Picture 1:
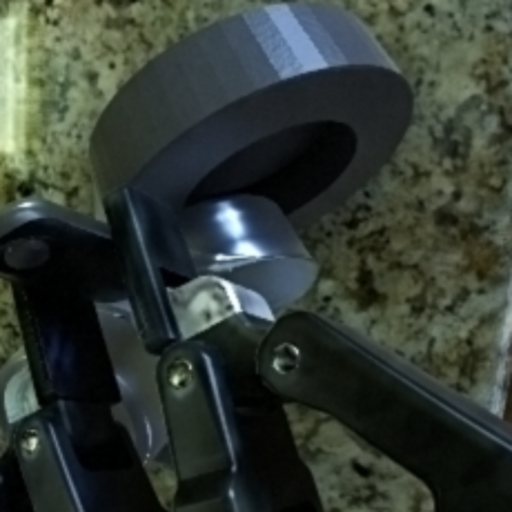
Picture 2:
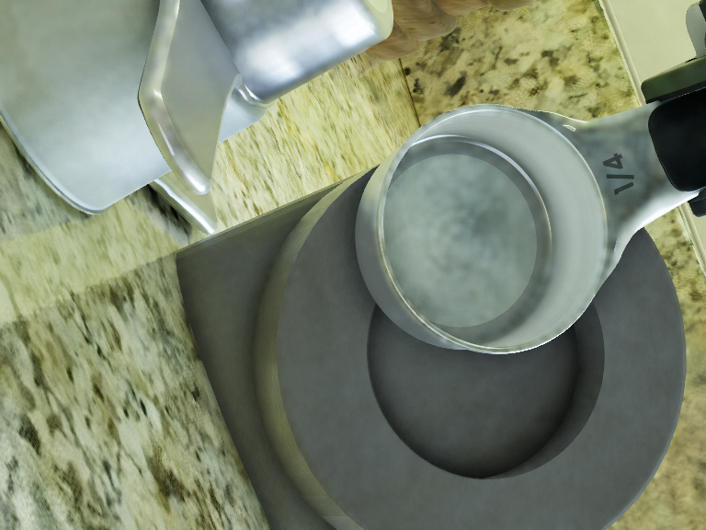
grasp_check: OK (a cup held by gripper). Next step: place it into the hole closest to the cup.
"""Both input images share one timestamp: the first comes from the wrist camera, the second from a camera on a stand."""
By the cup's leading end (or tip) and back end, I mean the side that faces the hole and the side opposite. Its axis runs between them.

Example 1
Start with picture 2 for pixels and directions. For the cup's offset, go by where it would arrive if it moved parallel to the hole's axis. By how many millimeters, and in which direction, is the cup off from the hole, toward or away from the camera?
2.6 mm toward the camera
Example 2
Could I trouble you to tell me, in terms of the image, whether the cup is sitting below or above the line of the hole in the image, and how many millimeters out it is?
Above, 28.9 mm
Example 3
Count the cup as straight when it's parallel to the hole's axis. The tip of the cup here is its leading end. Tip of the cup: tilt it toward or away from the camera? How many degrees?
Away, 3°
